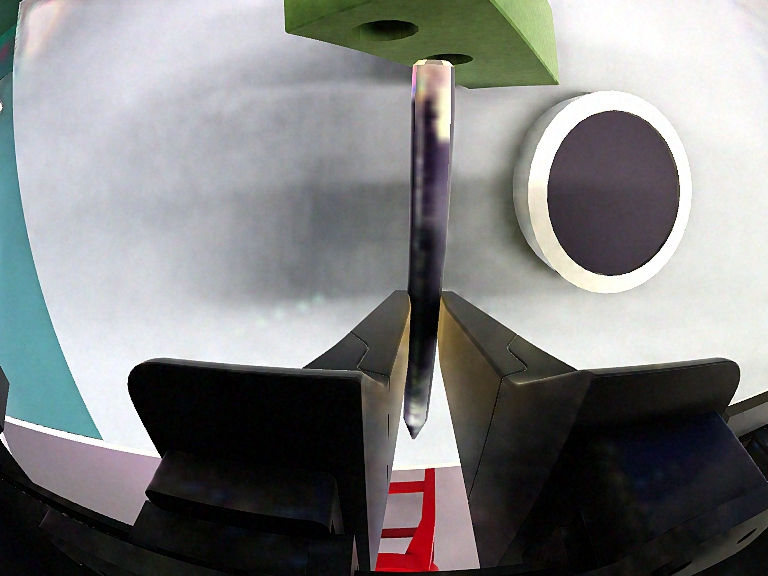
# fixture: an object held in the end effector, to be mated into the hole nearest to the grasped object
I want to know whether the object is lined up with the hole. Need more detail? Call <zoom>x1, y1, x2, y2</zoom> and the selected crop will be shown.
<zoom>290, 0, 590, 300</zoom>
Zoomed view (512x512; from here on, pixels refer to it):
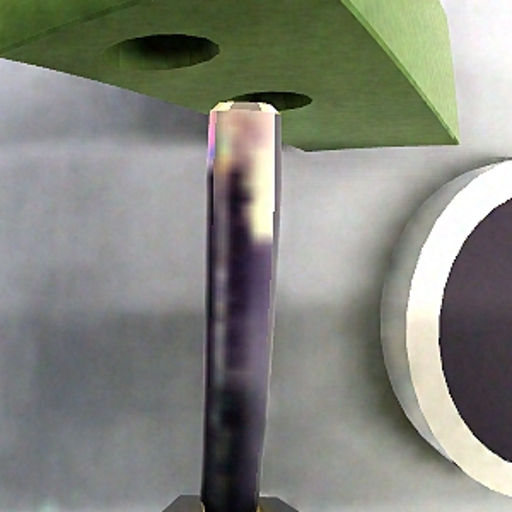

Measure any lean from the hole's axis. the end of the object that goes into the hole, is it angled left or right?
right

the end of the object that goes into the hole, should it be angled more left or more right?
left

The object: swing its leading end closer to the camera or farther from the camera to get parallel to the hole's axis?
farther

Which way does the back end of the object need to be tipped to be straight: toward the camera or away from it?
The back end needs to be tipped toward the camera.

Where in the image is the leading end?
(245, 104)

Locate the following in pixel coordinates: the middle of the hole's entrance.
(160, 53)

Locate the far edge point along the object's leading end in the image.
(244, 108)

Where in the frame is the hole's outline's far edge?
(164, 70)

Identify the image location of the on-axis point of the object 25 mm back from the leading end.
(240, 281)

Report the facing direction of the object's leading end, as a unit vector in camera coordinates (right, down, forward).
[0.00, -0.88, -0.47]

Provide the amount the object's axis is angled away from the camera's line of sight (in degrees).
84

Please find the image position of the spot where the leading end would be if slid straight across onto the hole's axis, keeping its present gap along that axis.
(164, 109)

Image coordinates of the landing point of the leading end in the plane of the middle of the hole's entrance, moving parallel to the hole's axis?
(240, 48)
